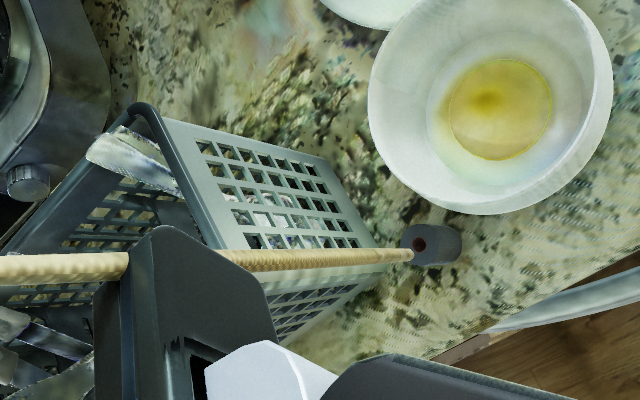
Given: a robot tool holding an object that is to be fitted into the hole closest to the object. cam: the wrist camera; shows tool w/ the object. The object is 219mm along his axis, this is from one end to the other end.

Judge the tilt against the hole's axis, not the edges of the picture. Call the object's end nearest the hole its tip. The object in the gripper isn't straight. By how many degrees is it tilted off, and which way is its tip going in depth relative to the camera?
13°, tip away from the camera

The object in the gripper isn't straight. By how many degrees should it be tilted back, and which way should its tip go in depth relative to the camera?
13°, tip toward the camera

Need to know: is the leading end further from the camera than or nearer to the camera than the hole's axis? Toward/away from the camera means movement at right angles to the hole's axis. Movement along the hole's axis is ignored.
Nearer

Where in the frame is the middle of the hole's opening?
(419, 244)

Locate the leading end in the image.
(408, 254)

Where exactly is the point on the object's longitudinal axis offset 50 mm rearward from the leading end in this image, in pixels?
(381, 255)

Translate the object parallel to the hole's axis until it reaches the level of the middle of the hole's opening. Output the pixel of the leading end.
(433, 253)

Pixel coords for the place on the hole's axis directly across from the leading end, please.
(392, 244)
